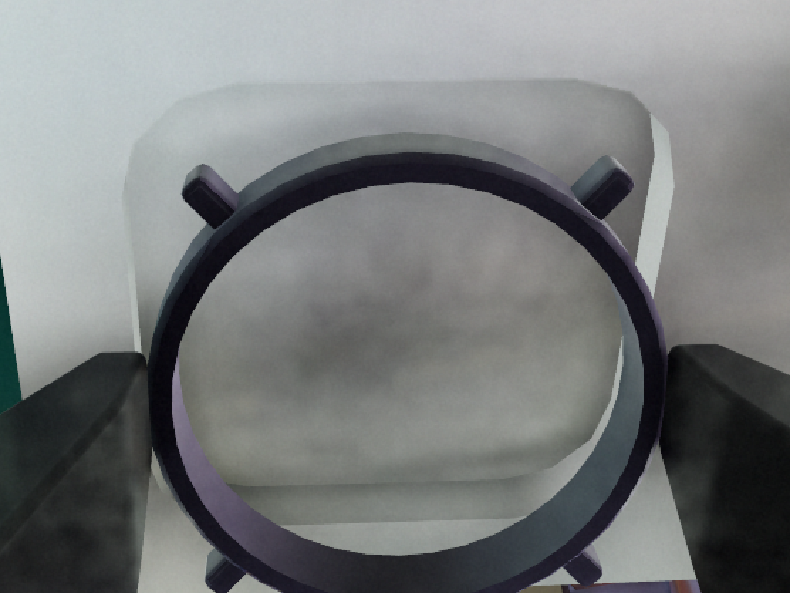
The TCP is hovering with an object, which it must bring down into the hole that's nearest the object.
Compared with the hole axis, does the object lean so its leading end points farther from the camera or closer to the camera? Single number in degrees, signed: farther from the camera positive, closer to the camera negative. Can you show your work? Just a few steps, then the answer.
If it were straight, the object would be seen about 38° from end-on
It's seen about 27° from end-on
Its back end leans 38 - 27 = 11° closer to the camera, so its leading end points farther from the camera
Final answer: +11
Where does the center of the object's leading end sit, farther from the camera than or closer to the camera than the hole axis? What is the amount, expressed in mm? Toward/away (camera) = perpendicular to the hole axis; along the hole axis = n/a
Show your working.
Leading end at (401, 368), hole at (394, 323)
Gap along the axis ≈ 6.0 mm
Pushed straight in, it lands at (393, 331)
Its miss has a component of 7.7 px farther from the camera
Scale that way ≈ 8.31 px/mm
Offset = 7.7 / 8.31 = 0.9 mm
Final answer: 0.9 mm farther
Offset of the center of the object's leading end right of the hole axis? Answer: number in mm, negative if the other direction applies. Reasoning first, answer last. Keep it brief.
Leading end at (401, 368), hole at (394, 323)
Gap along the axis ≈ 6.0 mm
Pushed straight in, it lands at (393, 331)
Its miss has a component of 2.2 px left
Scale that way ≈ 10.27 px/mm
Offset = 2.2 / 10.27 = 0.2 mm
Final answer: -0.2
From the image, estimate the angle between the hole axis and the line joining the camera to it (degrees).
36
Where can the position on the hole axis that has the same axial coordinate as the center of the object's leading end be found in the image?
(401, 360)
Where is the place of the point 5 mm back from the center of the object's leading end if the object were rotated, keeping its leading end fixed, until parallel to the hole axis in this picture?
(407, 402)
